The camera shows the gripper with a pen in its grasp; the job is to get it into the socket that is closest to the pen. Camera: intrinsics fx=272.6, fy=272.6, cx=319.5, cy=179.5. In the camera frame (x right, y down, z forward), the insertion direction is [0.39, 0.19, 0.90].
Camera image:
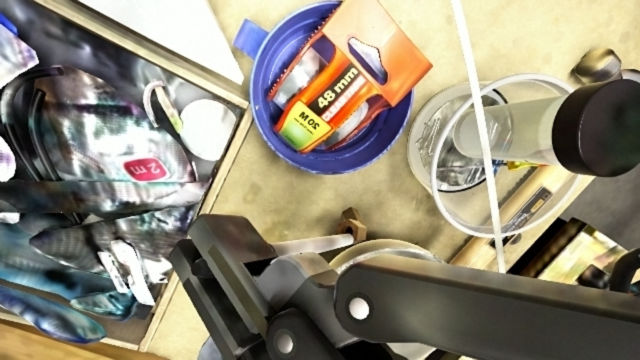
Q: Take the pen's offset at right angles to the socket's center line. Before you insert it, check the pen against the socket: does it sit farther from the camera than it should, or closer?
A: Closer
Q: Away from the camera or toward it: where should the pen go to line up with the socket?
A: Away from it
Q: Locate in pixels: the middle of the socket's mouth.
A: (347, 231)
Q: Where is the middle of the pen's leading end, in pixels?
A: (348, 239)
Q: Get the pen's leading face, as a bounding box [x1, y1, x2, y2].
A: [342, 233, 353, 245]
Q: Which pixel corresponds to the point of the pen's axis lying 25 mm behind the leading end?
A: (337, 241)
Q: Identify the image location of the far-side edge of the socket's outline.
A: (341, 231)
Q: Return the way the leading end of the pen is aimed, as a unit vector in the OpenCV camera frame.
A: [0.38, 0.14, 0.91]
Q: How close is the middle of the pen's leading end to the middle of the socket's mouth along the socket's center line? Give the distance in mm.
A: Can't tell exactly from this far: roughly 0 to 16 mm. A closer look would help.
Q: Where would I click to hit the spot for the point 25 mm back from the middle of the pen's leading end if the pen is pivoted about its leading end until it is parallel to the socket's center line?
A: (337, 239)
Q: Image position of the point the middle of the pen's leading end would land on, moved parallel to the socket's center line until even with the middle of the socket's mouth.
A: (348, 239)
